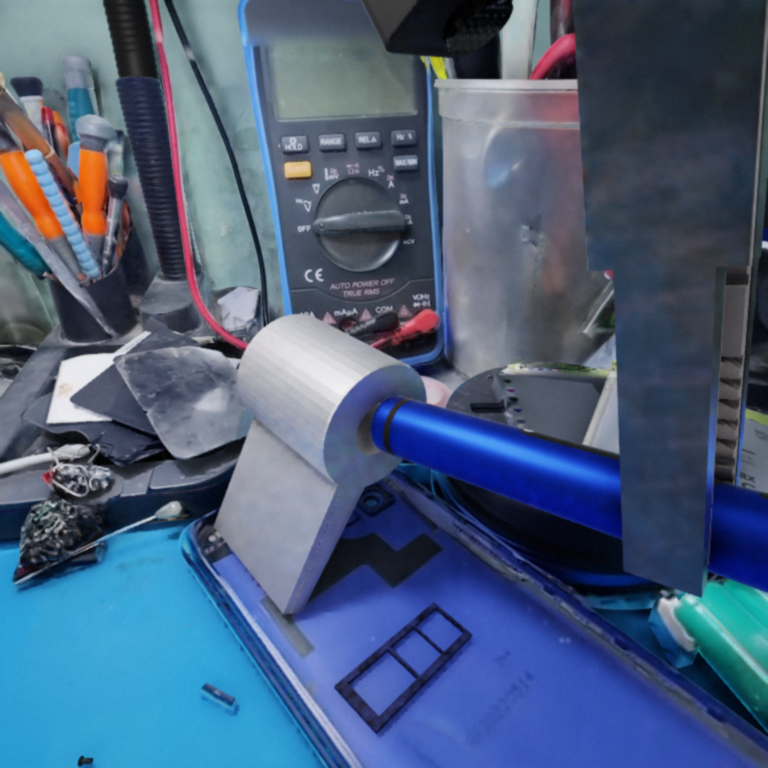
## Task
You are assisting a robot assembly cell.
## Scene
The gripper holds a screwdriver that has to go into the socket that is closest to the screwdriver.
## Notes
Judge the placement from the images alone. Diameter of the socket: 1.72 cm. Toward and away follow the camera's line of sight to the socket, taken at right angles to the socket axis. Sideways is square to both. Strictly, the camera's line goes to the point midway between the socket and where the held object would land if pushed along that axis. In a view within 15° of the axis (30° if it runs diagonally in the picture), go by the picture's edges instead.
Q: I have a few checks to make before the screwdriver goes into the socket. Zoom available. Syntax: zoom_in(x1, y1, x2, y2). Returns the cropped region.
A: zoom_in(290, 270, 620, 600)
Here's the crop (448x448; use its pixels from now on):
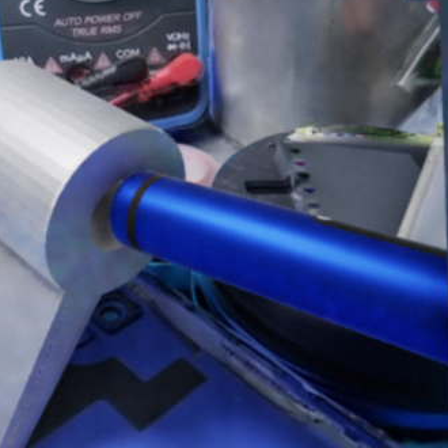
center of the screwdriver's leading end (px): (131, 206)
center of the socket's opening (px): (120, 215)
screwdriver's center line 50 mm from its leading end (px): (361, 279)
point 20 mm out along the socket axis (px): (188, 260)
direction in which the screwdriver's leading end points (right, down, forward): [-0.74, -0.19, 0.64]
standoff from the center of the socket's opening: 2 mm
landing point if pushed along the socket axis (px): (124, 202)
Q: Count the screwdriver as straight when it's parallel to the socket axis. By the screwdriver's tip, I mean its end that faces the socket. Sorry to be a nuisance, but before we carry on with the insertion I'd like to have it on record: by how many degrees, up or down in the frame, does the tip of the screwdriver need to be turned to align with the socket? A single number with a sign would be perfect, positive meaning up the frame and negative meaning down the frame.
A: +12°
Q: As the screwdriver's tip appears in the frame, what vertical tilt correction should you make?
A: Tip tilted up
